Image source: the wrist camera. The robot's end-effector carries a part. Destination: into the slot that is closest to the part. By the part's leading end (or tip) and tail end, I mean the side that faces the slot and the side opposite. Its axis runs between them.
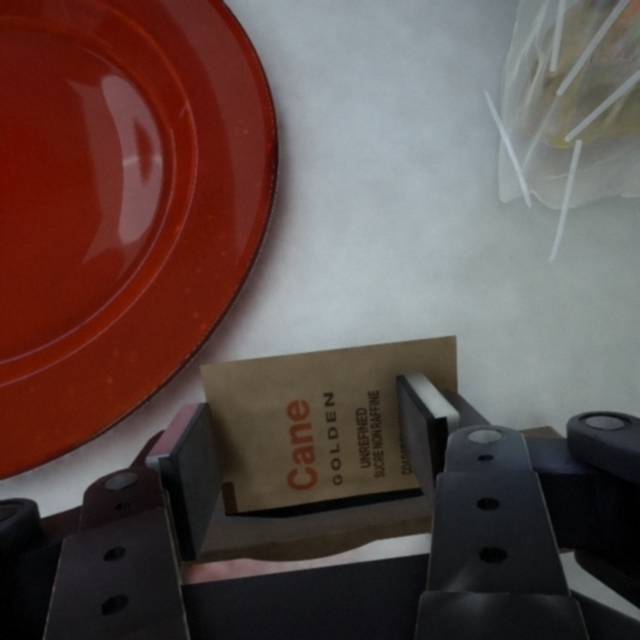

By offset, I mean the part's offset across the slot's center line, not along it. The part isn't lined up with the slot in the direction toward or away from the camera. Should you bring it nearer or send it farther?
Farther
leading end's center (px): (344, 497)
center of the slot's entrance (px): (345, 500)
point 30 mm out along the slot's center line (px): (334, 404)
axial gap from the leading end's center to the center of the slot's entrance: 5.6 mm
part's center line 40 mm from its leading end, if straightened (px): (328, 359)
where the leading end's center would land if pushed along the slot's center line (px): (346, 515)
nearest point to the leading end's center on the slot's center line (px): (343, 482)
